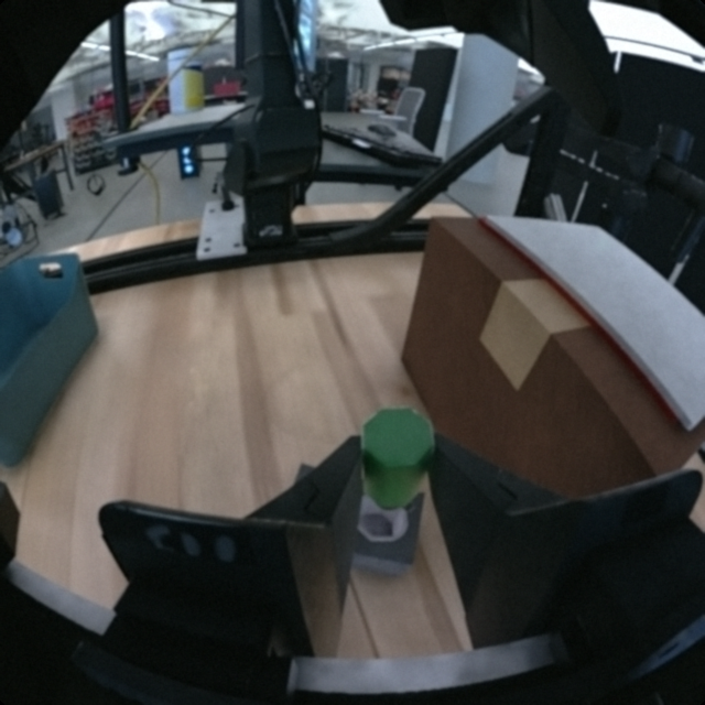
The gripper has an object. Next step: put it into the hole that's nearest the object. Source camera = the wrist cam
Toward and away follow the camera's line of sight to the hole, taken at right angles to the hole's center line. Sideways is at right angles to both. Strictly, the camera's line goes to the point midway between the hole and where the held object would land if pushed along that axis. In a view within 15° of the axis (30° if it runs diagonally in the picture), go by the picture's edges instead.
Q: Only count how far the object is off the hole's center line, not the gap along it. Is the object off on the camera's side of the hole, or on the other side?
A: the camera's side
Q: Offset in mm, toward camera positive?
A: 1.7 mm
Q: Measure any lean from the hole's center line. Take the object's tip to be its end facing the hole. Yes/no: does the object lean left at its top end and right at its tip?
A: yes
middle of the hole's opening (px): [381, 516]
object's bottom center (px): [389, 495]
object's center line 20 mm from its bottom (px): [392, 474]
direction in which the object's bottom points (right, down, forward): [0.04, 0.71, 0.70]
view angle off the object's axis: 22°
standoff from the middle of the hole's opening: 31.3 mm
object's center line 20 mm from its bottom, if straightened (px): [399, 475]
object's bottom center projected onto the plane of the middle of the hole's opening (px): [379, 519]
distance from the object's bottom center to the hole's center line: 1.7 mm
